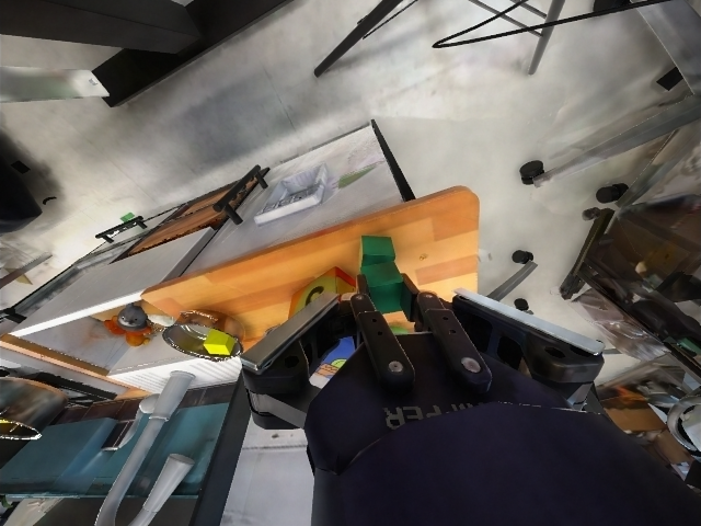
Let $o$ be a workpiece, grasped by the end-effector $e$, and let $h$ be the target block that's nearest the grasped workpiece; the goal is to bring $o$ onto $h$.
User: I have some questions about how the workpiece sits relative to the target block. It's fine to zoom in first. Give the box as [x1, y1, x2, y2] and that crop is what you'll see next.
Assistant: [300, 210, 410, 320]
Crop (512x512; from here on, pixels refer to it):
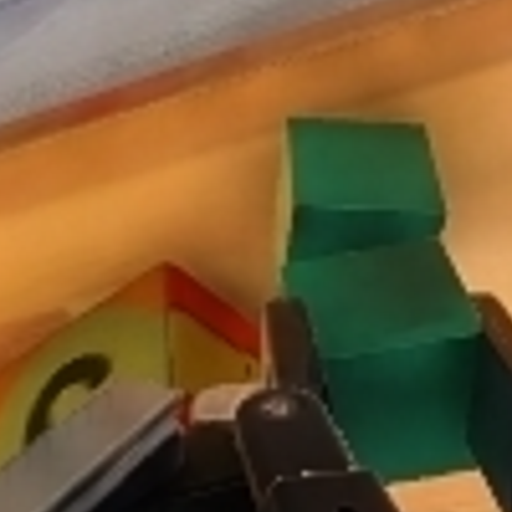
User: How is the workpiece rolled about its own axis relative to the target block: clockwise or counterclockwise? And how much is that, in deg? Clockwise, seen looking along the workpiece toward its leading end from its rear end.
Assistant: counterclockwise, 13°
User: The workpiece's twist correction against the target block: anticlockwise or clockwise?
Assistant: The twist correction is clockwise.
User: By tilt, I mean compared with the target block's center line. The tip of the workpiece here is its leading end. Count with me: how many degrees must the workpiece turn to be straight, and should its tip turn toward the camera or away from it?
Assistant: 10 degrees, toward the camera.
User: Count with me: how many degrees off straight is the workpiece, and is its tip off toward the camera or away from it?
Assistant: 10 degrees, away from the camera.
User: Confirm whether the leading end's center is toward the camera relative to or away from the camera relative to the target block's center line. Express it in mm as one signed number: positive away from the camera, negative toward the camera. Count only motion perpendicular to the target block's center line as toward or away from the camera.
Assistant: 0
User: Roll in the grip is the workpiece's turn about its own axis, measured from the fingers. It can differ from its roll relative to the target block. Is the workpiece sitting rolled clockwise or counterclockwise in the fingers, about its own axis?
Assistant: counterclockwise
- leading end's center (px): (366, 315)
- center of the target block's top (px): (359, 266)
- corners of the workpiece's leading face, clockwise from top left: (278, 263), (440, 235), (447, 362), (298, 388)
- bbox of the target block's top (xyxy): [276, 204, 449, 321]
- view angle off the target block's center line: 44°
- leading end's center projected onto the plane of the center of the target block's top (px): (359, 266)
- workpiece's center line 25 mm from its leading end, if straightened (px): (381, 423)
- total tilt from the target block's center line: 12°
